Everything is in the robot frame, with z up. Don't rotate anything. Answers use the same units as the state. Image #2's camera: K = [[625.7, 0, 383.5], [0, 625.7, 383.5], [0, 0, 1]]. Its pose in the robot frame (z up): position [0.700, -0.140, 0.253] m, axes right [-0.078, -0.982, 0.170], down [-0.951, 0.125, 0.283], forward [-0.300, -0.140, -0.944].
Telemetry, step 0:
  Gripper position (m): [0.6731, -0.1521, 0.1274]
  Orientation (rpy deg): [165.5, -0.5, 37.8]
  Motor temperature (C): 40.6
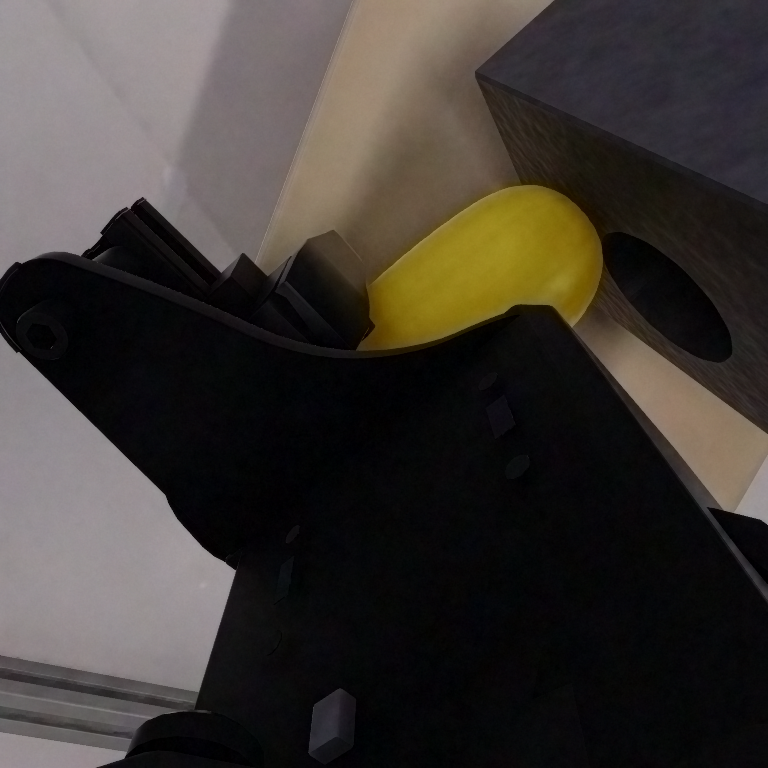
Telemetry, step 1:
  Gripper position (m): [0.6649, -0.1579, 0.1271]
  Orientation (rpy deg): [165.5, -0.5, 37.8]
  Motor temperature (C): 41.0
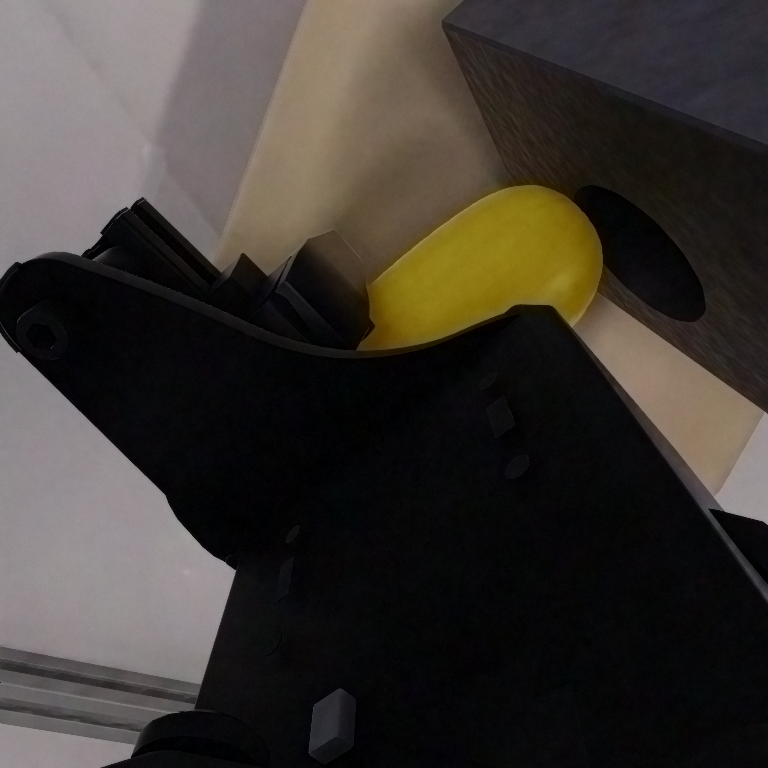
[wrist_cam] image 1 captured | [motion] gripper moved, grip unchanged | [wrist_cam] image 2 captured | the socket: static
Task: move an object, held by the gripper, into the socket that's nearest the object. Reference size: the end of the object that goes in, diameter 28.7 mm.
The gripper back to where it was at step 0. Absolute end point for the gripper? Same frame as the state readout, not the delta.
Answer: [0.6731, -0.1521, 0.1274]
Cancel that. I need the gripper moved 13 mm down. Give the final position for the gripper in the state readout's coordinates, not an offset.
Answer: [0.6649, -0.1579, 0.1141]
